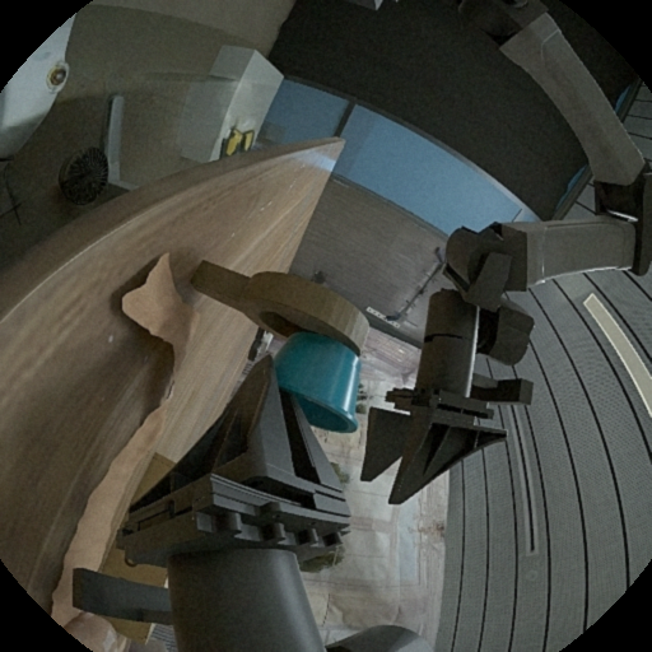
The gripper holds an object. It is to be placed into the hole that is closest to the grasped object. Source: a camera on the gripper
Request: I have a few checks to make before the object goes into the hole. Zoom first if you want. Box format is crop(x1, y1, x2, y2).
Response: crop(190, 240, 410, 460)
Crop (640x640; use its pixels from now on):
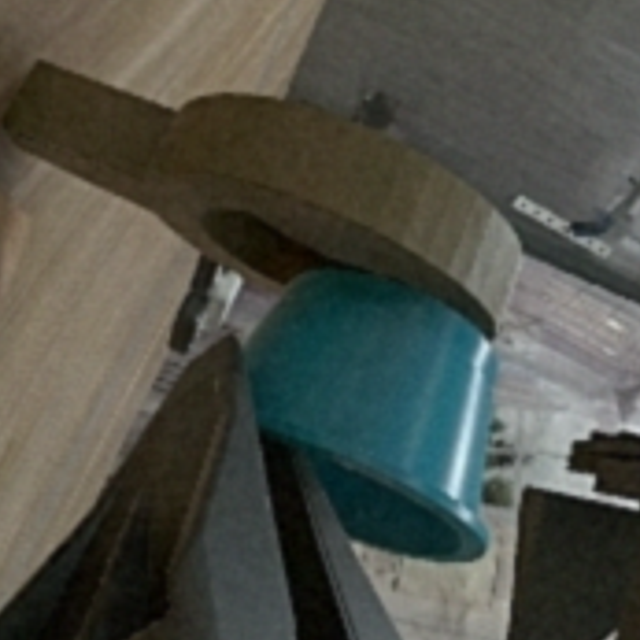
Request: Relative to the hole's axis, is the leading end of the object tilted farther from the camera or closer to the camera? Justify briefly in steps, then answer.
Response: If it were straight, the object would be seen about 78° from end-on
It's seen about 65° from end-on
Its tail end leans 78 - 65 = 13° closer to the camera, so its leading end points farther from the camera
Answer: farther
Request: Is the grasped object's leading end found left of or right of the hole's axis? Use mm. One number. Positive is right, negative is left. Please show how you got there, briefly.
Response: Leading end at [388, 337], hole at [312, 271]
Gap along the axis ≈ 8.2 mm
Pushed straight in, it lands at [401, 306]
Its miss has a component of 95.5 px right
Scale that way ≈ 4.12 px/mm
Offset = 95.5 / 4.12 = 23.2 mm
Answer: 23.2
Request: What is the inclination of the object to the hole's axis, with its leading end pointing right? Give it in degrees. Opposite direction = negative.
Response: 1
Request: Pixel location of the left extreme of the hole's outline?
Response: [199, 222]
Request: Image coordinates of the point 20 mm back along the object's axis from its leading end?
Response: [358, 410]
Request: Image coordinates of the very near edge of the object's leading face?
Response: [417, 289]
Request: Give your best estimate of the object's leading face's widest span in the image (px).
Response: 228
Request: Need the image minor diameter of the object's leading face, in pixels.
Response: 97
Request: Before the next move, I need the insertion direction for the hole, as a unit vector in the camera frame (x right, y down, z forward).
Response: [0.36, -0.88, 0.30]
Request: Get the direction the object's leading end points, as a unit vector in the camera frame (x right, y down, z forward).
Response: [0.34, -0.79, 0.51]
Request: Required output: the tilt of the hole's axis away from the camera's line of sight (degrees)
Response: 76
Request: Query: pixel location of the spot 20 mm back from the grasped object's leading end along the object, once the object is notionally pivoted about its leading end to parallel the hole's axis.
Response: [357, 414]
